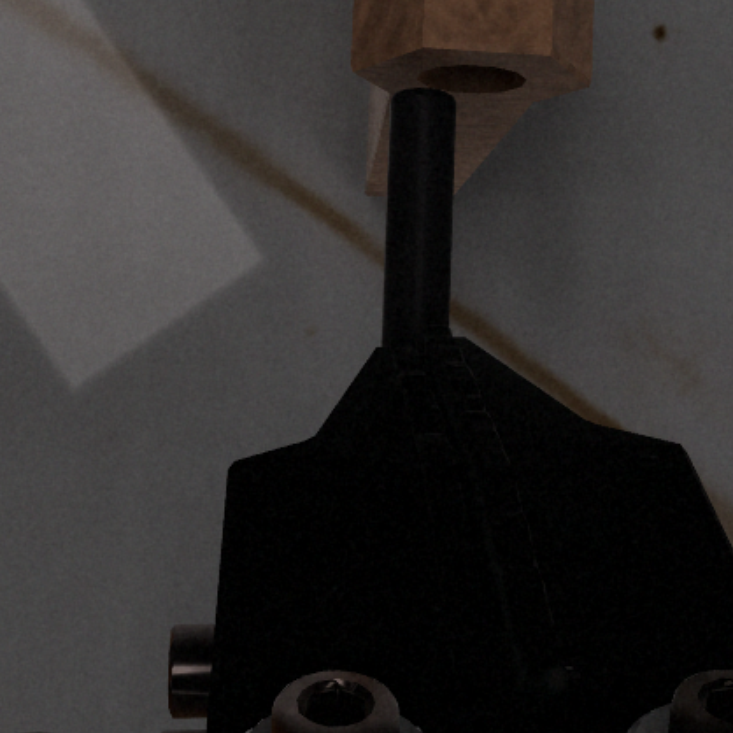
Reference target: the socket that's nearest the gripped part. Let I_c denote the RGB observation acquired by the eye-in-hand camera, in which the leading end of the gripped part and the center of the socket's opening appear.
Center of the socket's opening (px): [471, 79]
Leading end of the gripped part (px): [423, 93]
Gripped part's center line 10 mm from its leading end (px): [419, 207]
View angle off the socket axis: 75°
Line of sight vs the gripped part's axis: 76°
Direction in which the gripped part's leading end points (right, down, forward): [0.04, -0.99, 0.10]
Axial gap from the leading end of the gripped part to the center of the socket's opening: 2.2 mm
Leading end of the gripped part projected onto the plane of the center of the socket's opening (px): [424, 68]
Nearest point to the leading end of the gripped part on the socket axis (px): [470, 103]
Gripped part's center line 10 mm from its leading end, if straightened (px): [418, 207]
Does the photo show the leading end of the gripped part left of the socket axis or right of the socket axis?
Left
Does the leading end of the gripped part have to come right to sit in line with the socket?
Yes
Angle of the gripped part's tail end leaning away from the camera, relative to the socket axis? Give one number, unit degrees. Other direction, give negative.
1
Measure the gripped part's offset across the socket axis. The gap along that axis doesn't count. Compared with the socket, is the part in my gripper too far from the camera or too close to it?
It's too close to the camera.
